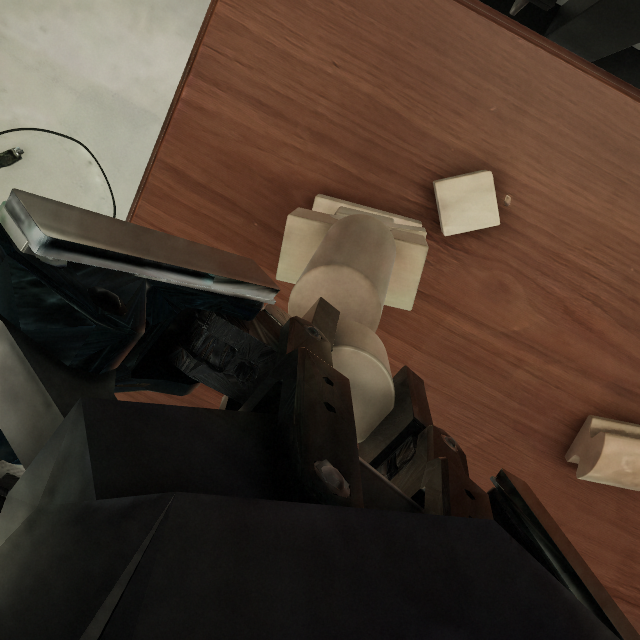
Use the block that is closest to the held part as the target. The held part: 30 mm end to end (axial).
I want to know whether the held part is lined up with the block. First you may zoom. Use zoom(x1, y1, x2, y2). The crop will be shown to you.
zoom(210, 220, 480, 490)
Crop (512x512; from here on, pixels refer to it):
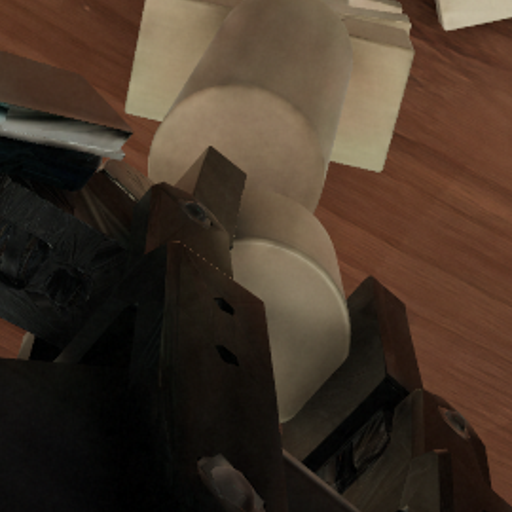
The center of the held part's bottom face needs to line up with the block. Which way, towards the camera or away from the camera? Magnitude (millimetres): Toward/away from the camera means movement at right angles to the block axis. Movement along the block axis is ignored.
12 mm towards
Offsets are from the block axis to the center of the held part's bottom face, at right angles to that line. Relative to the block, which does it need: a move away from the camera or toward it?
toward
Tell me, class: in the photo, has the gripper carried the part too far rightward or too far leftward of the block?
It has carried it too far rightward.
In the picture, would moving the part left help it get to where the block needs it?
Yes
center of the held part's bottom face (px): (250, 271)
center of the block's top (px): (235, 172)
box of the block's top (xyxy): [148, 84, 323, 255]
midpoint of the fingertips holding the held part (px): (265, 269)
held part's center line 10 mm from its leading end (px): (250, 290)
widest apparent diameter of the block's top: 179 px
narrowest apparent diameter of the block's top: 170 px
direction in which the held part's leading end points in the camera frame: [0.05, -0.23, 0.97]
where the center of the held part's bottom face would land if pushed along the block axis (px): (256, 243)
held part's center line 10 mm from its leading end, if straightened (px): (246, 293)
